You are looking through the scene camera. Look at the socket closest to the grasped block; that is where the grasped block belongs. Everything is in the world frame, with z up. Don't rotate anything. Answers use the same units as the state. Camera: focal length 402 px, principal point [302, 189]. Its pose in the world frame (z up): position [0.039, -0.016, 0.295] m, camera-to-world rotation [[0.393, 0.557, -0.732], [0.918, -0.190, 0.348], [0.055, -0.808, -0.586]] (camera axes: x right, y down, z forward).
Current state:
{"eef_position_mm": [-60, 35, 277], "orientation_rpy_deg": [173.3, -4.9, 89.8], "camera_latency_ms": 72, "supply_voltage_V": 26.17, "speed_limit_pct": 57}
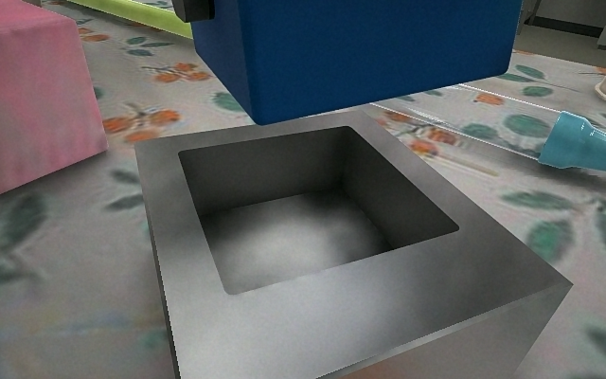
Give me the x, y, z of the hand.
[-60, 35, 277]
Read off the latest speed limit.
57%
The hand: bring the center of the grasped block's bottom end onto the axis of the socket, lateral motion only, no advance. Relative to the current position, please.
[8, -9, 0]
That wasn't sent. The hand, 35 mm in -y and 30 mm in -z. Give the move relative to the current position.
[0, -35, -30]
